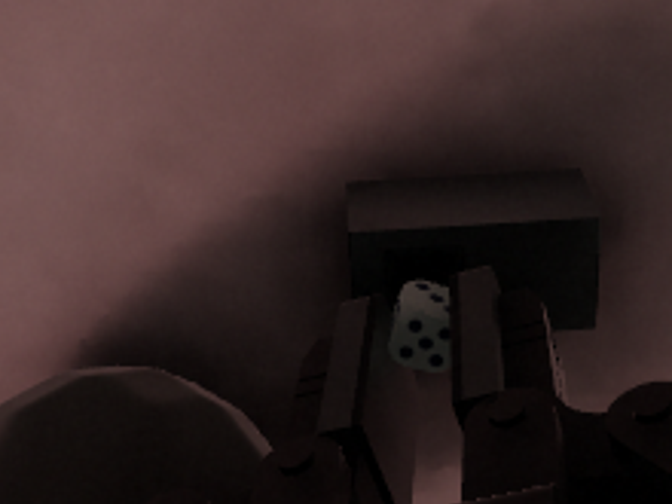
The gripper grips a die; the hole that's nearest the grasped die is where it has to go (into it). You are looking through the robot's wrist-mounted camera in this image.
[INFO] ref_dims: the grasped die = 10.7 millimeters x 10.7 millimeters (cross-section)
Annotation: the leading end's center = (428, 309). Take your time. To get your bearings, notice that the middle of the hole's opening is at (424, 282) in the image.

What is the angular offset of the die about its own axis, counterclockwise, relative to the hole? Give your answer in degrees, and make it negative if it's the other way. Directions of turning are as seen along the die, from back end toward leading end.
-18
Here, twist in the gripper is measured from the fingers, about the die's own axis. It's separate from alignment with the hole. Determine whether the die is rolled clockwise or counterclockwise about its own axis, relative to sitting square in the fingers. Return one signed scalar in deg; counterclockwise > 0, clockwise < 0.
-33
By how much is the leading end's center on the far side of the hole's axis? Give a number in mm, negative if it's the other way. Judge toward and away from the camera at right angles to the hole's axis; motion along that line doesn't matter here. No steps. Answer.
0.3
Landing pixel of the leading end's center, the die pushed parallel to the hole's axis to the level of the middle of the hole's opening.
(424, 283)
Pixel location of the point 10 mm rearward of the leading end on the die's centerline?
(426, 341)
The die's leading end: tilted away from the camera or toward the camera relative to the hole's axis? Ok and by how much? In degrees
Away, 2°
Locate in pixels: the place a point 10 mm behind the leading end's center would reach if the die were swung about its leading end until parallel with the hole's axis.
(433, 342)
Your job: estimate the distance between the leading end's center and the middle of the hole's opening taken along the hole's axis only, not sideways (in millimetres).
8.5 mm
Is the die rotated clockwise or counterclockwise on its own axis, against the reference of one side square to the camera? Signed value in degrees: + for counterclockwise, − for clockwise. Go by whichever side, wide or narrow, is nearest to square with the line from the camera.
-13
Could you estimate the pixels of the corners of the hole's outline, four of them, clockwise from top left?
(389, 254), (458, 250), (458, 309), (391, 313)
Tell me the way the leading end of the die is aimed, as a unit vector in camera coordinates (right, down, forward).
[0.09, -0.42, 0.90]
